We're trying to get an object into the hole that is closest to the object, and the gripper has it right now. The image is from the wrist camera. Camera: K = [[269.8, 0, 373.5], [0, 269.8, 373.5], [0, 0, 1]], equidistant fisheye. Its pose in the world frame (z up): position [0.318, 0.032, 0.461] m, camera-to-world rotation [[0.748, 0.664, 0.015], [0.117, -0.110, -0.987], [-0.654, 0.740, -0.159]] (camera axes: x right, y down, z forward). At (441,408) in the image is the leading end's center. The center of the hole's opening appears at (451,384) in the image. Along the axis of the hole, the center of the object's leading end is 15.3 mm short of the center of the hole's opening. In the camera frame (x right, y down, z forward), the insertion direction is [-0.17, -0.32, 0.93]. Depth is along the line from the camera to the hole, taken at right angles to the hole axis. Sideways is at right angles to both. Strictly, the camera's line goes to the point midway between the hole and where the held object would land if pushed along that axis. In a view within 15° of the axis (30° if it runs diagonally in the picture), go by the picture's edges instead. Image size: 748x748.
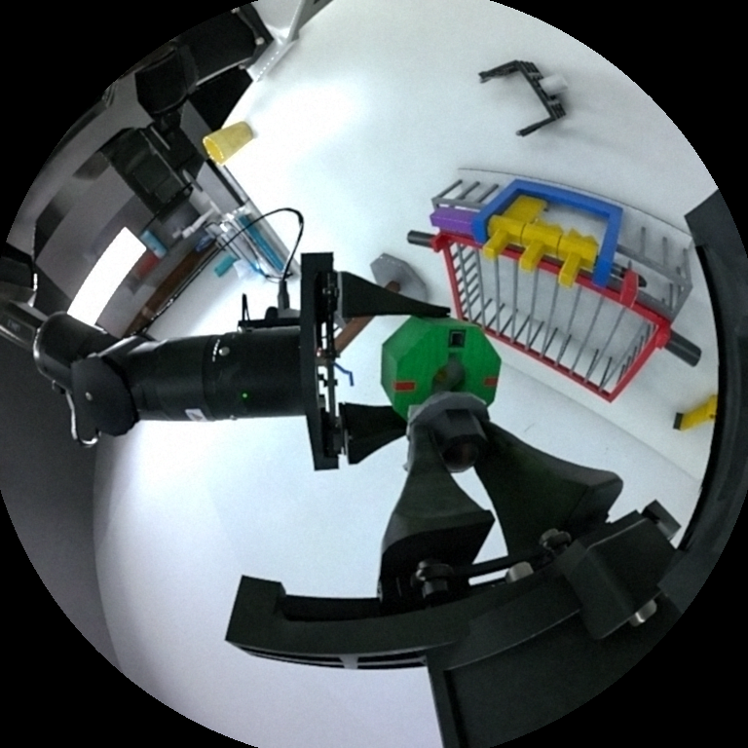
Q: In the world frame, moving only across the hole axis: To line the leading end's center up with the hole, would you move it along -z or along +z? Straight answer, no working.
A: -z

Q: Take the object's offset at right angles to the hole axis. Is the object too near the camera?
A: Yes

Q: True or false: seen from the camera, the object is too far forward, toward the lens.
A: True

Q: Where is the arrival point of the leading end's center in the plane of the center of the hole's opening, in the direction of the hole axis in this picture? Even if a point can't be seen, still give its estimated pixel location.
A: (431,396)

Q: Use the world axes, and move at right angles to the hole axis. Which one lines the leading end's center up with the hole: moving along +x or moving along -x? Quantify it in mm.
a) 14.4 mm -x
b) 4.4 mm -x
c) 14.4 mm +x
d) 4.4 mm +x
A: d

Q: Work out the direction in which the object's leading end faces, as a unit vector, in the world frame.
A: [-0.39, -0.77, -0.50]

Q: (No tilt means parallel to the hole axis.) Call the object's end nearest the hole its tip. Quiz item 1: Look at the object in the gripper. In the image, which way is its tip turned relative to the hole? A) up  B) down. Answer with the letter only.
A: A

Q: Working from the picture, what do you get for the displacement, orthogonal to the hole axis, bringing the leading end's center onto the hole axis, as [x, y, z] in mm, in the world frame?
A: [4.4, 2.3, -12.7]

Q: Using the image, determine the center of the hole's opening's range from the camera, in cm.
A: 15.4 cm

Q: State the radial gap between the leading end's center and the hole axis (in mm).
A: 13.7 mm
